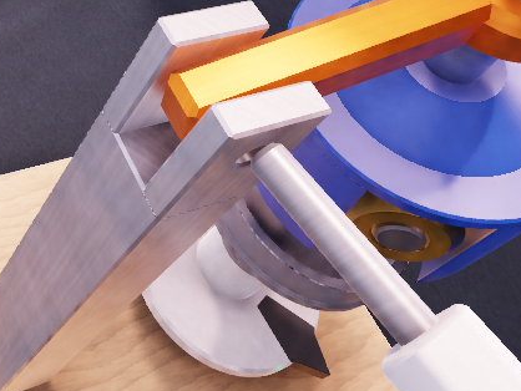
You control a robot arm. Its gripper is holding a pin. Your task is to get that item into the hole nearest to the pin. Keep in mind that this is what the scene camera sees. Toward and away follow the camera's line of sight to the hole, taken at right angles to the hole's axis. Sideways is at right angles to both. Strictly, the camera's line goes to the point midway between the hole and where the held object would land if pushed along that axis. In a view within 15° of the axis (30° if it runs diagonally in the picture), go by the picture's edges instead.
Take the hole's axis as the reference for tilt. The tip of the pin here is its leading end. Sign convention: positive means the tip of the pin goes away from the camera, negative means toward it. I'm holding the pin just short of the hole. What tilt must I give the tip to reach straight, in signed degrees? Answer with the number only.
6
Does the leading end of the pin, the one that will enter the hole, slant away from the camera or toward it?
toward
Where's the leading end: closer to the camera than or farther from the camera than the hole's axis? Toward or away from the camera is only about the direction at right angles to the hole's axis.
Closer
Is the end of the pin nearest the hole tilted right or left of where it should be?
left
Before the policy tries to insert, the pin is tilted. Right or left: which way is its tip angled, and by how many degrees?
Left, 10 degrees
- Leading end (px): (261, 151)
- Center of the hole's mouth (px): (254, 154)
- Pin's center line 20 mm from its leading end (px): (369, 274)
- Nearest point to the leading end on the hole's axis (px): (260, 165)
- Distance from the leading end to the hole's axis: 6.8 mm
